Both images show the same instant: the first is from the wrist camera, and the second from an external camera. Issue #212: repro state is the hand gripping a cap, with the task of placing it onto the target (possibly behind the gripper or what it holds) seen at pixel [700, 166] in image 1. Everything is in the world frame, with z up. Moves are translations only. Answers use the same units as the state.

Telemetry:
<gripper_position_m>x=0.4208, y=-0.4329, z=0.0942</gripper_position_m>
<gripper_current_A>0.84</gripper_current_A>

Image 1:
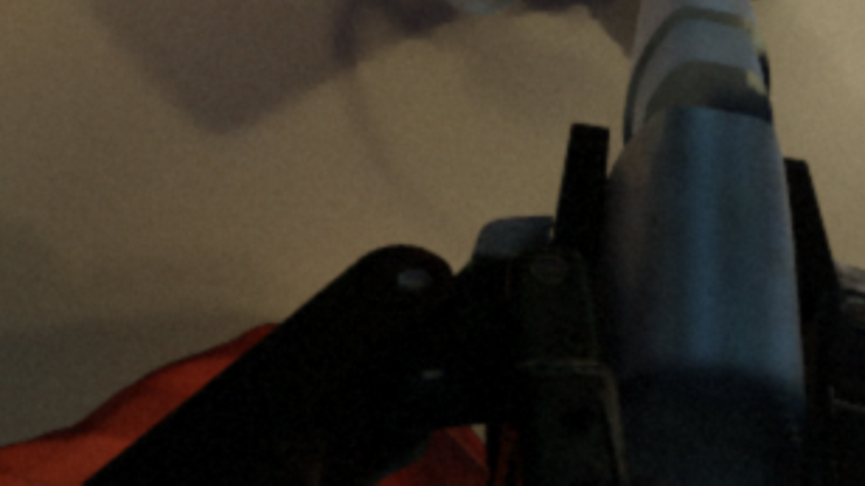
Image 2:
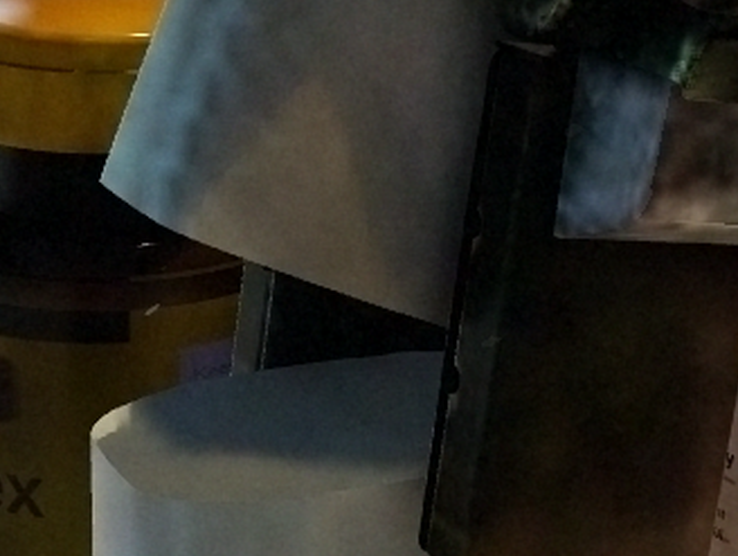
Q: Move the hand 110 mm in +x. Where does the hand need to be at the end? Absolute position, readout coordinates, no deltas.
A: x=0.5308, y=-0.4329, z=0.0942
